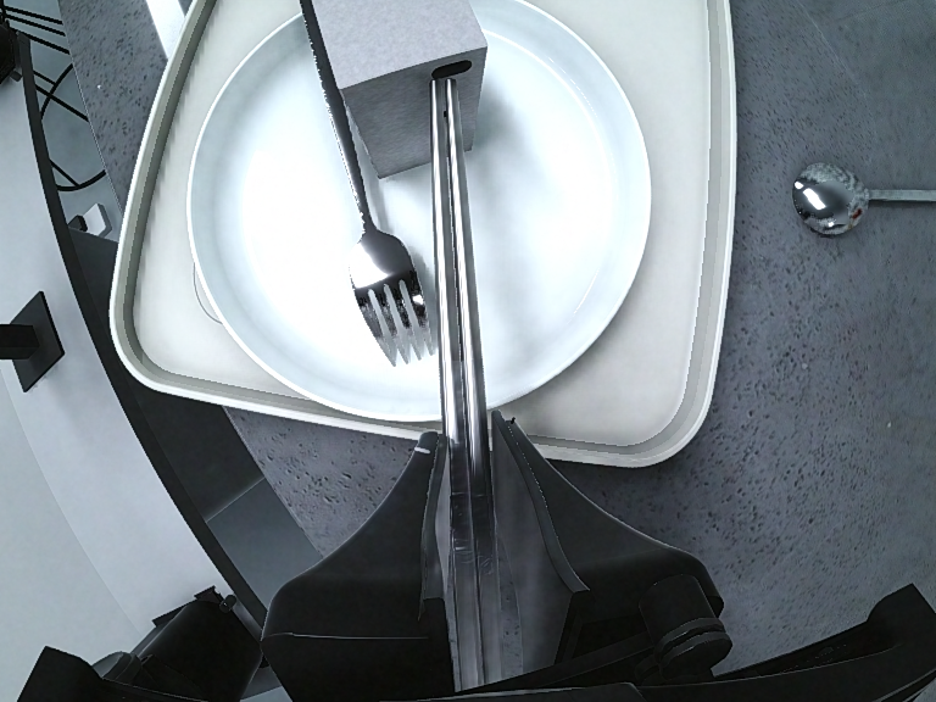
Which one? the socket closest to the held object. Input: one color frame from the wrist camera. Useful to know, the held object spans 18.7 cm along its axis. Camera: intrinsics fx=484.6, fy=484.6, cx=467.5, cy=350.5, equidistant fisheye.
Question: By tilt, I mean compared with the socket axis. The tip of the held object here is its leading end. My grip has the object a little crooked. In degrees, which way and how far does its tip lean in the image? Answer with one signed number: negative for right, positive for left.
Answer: -15°

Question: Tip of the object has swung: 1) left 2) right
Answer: 2

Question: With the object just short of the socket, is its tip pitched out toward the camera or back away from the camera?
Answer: Back away from the camera

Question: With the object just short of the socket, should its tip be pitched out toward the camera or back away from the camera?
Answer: Out toward the camera

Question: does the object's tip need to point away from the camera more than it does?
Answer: no

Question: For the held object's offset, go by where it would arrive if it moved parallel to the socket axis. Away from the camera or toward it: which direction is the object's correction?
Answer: Toward the camera.

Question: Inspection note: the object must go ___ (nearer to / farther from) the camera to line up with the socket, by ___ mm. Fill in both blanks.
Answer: Nearer to, 1.1 mm

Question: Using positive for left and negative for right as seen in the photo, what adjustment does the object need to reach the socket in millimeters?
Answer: -3.3 mm

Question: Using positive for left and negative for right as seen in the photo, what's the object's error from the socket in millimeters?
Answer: +3.3 mm
